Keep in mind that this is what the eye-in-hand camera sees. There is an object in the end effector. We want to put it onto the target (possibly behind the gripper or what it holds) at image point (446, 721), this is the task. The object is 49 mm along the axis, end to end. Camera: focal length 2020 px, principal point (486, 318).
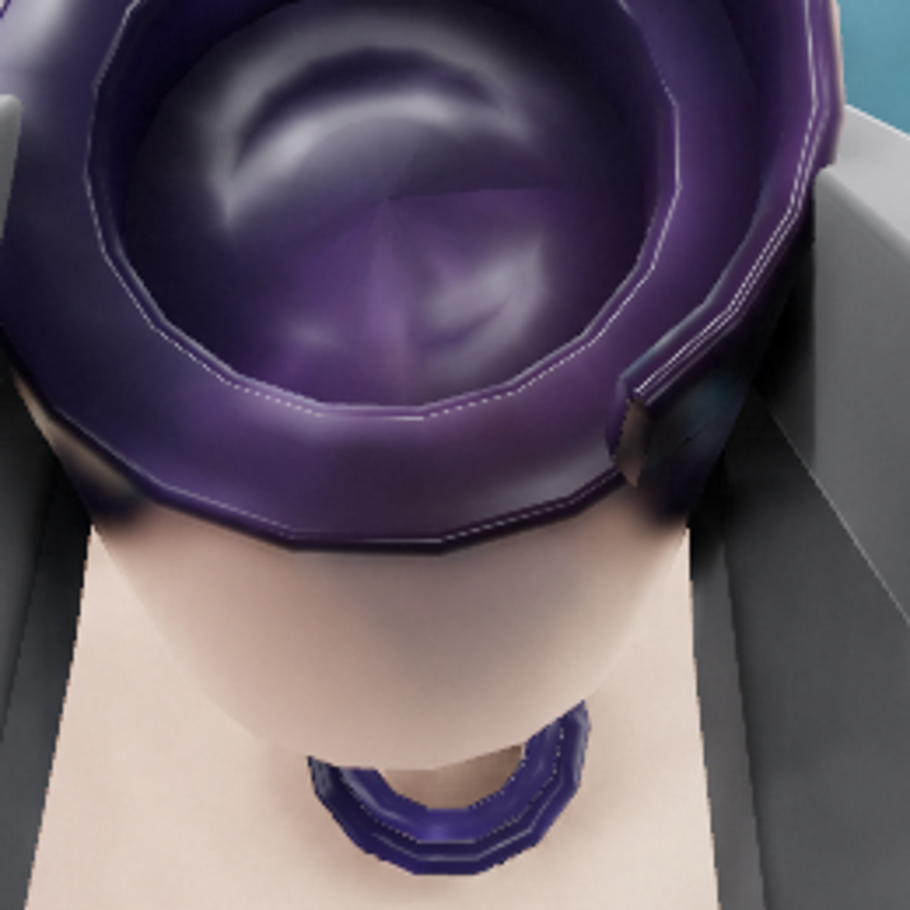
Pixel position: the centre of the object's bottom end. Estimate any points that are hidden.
(397, 493)

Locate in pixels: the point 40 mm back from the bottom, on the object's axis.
(384, 172)

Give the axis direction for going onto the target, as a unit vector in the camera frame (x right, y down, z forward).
[-0.03, 0.30, 0.95]

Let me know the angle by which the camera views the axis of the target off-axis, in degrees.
6°

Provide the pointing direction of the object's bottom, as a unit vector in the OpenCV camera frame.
[-0.03, 0.37, 0.93]

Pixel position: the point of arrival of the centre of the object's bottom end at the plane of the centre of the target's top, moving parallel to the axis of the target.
(406, 658)

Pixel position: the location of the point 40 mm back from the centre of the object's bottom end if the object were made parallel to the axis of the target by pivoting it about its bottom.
(384, 253)

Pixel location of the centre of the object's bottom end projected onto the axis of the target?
(460, 590)

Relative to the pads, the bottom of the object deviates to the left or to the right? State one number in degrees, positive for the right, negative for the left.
0

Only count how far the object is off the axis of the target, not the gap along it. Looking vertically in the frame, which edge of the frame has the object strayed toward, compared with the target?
The top edge

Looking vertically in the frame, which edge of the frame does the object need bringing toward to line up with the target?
The bottom edge

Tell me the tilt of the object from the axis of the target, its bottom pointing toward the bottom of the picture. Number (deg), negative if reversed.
5

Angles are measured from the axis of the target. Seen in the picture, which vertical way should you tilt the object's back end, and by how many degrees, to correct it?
Down, 5°

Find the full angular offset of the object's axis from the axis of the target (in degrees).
5°
